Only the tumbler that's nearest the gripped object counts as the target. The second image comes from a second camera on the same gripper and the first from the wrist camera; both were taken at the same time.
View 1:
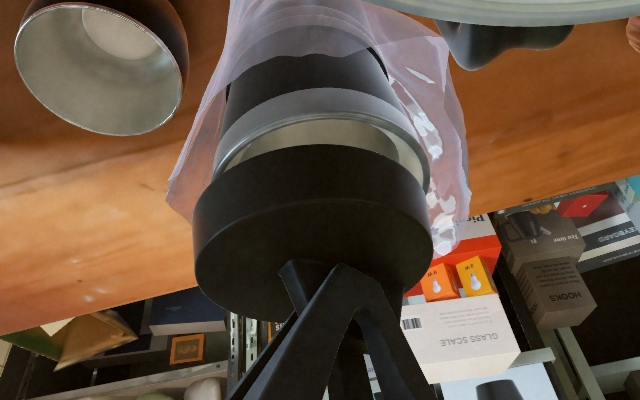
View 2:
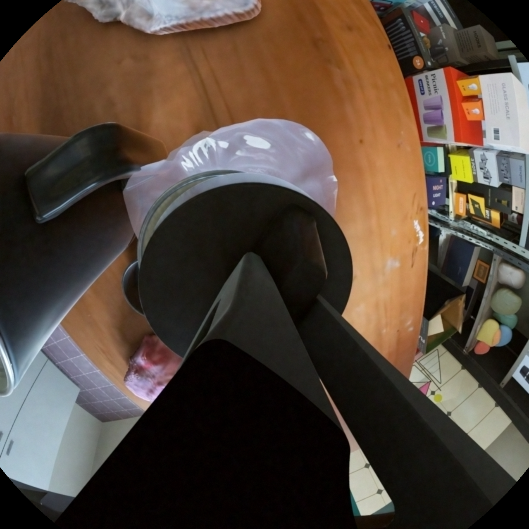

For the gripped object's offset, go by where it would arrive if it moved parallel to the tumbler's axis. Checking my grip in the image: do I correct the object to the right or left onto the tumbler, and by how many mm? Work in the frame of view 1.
Right, 4.5 mm
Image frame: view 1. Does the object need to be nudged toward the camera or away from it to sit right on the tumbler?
Toward it
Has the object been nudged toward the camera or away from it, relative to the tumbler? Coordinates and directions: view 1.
Away from it
